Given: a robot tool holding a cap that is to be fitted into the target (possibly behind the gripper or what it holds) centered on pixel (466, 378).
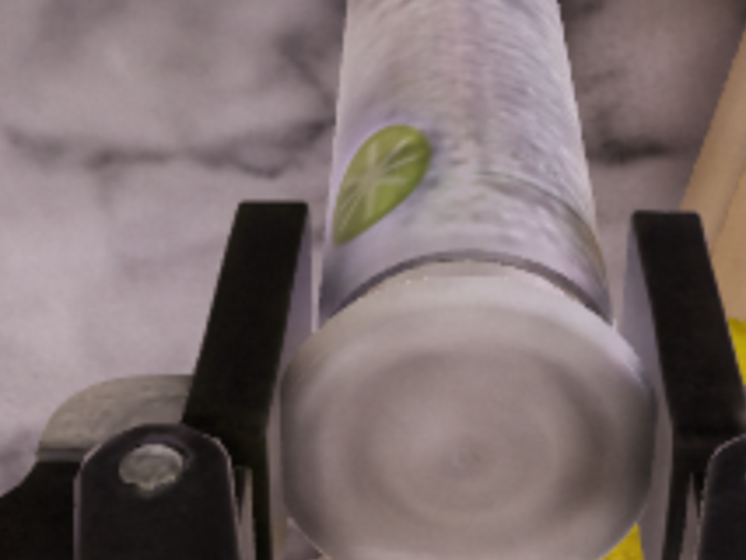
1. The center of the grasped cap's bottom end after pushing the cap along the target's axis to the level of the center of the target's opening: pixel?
[464, 365]
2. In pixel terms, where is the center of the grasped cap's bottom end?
[465, 383]
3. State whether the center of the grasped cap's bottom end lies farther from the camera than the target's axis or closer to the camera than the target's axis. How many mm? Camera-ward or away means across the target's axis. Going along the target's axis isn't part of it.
2 mm closer
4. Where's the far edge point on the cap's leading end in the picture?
[469, 496]
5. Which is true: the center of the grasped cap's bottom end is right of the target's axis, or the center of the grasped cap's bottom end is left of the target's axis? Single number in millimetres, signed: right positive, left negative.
0
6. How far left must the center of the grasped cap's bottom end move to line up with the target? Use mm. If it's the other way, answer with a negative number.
0
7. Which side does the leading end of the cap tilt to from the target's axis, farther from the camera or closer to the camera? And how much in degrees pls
2° farther
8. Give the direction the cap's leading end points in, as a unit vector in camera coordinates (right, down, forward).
[0.00, -0.45, 0.89]
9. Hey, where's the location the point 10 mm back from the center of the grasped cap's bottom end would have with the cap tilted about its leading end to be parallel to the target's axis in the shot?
[467, 454]
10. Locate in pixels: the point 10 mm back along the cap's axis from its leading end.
[465, 452]
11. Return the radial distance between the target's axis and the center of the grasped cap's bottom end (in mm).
2
